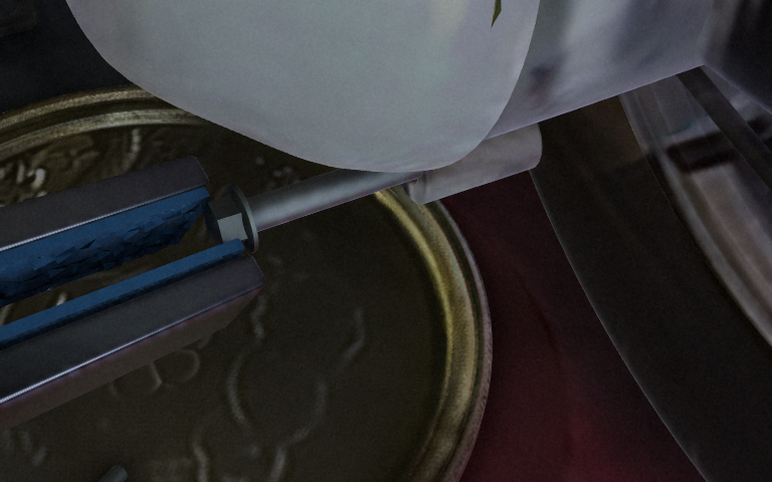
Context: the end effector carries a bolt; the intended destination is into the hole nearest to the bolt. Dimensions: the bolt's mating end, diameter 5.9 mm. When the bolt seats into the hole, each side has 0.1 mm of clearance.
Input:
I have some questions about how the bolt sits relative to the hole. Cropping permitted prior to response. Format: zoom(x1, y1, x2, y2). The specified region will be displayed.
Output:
zoom(250, 30, 490, 270)
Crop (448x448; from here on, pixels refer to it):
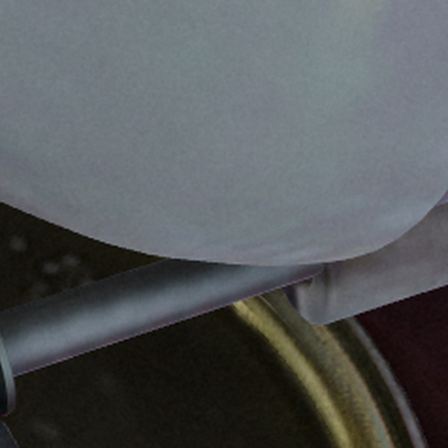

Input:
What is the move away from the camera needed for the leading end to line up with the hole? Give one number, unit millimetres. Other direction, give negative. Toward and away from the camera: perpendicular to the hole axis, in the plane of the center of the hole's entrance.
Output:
11

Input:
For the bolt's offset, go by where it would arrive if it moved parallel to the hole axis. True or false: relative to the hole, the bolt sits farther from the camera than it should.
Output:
False

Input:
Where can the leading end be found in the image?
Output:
[314, 243]

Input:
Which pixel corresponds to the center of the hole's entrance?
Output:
[294, 257]

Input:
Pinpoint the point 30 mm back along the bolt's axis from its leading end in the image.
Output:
[30, 336]

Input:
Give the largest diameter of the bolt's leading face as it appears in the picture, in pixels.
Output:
62 px

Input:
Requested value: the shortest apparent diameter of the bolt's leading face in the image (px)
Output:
25 px

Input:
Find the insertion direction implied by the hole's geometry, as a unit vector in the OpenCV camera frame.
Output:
[0.89, -0.31, 0.33]

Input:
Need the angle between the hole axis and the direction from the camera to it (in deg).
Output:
68°

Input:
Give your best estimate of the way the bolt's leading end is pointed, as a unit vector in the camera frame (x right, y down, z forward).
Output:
[0.88, -0.31, 0.36]

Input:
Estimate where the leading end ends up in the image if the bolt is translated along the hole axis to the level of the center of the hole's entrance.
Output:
[331, 238]

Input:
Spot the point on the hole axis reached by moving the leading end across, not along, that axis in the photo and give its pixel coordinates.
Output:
[278, 262]
